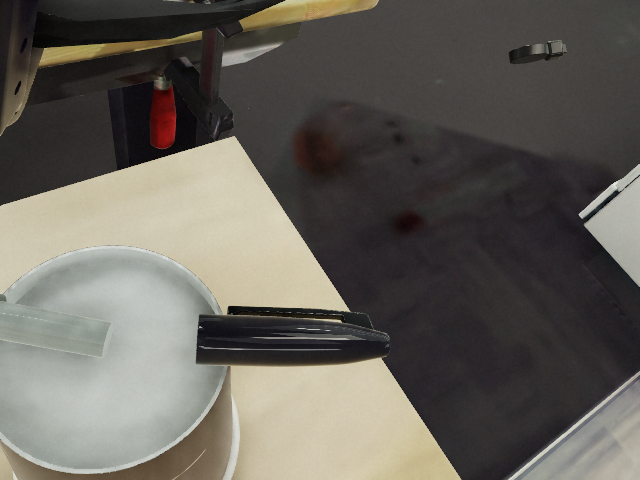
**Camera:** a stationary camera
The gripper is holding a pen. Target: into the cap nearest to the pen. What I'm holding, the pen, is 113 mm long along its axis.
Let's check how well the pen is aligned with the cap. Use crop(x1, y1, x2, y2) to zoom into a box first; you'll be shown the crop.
crop(0, 170, 310, 480)
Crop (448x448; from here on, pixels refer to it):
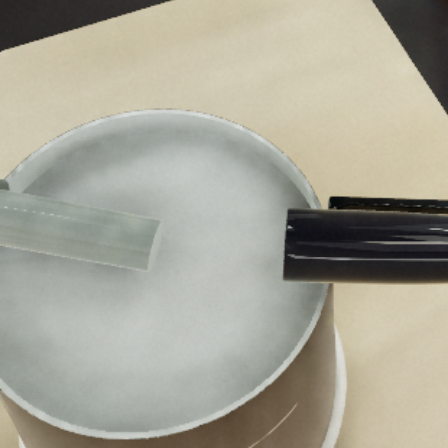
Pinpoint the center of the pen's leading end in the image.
[156, 245]
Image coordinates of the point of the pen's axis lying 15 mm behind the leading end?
[64, 228]
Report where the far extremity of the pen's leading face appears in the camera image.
[159, 245]
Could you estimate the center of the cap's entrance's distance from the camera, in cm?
14.2 cm
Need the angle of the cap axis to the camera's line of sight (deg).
89.9
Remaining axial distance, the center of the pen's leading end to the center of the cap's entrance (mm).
21.7 mm
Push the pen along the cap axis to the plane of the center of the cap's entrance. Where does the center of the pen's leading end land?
[284, 249]
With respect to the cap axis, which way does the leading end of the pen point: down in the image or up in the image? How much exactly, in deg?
9.1° down
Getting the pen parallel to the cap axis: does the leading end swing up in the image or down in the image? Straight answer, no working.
up
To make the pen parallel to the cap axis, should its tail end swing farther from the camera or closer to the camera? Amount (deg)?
0.0°
